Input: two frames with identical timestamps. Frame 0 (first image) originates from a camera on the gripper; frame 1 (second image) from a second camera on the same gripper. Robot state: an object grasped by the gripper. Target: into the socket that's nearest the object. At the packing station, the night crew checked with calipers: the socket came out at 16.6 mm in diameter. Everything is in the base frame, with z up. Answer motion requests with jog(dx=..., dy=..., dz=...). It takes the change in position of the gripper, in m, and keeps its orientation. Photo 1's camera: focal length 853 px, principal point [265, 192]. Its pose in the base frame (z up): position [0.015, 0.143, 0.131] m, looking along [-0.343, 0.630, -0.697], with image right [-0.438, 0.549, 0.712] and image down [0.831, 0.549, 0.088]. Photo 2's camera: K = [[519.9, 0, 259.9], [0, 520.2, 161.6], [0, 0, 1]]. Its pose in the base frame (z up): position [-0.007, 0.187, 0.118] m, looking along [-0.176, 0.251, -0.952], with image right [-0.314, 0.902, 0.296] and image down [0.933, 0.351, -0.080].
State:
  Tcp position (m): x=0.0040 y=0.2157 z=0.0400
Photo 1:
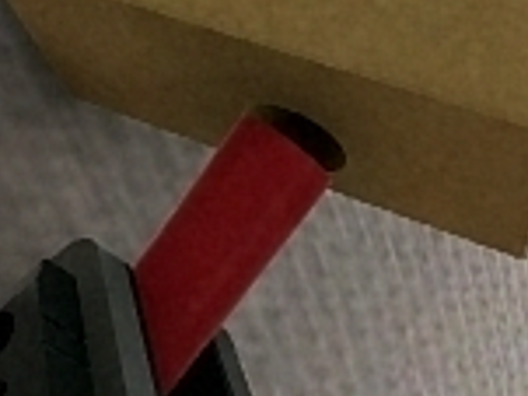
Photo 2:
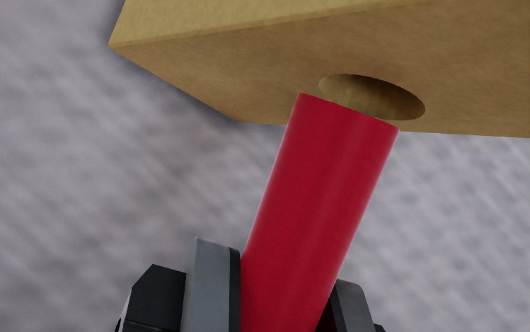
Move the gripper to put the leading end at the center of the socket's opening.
jog(dx=-0.0051, dy=0.0051, dz=-0.0054)
